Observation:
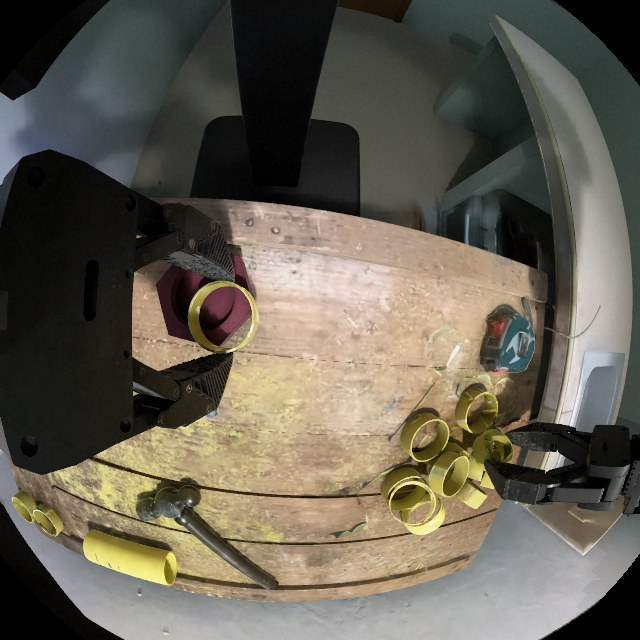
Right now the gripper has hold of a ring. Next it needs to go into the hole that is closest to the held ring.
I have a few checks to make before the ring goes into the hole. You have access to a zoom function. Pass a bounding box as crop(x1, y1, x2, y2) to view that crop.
crop(120, 230, 320, 430)
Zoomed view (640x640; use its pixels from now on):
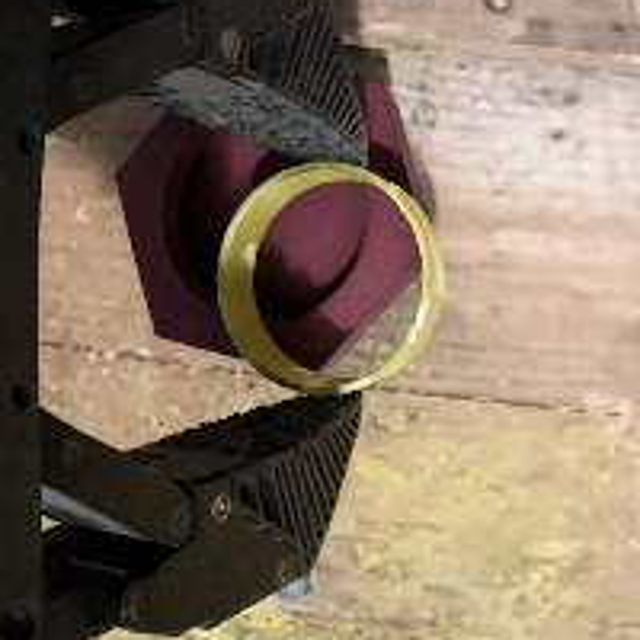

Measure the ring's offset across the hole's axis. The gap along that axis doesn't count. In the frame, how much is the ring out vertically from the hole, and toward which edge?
17 mm, toward the bottom edge

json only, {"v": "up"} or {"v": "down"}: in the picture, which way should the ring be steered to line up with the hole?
{"v": "up"}

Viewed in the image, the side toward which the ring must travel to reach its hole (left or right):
Left

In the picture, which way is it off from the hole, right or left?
right

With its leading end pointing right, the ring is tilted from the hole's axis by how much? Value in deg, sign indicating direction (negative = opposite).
4.3

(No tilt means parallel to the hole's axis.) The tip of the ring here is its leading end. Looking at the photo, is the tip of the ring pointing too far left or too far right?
It's pointing too far right.

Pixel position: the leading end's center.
(343,278)

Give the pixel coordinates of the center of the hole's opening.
(262,209)

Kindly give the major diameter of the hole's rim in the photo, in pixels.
227

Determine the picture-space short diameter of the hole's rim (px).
206

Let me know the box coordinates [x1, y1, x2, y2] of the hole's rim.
[161, 97, 370, 323]

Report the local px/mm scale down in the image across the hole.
4.0

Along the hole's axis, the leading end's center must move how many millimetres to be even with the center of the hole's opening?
Can't tell exactly from this far: roughly 0 to 24 mm. A closer look would help.

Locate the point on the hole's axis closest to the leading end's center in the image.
(257,208)
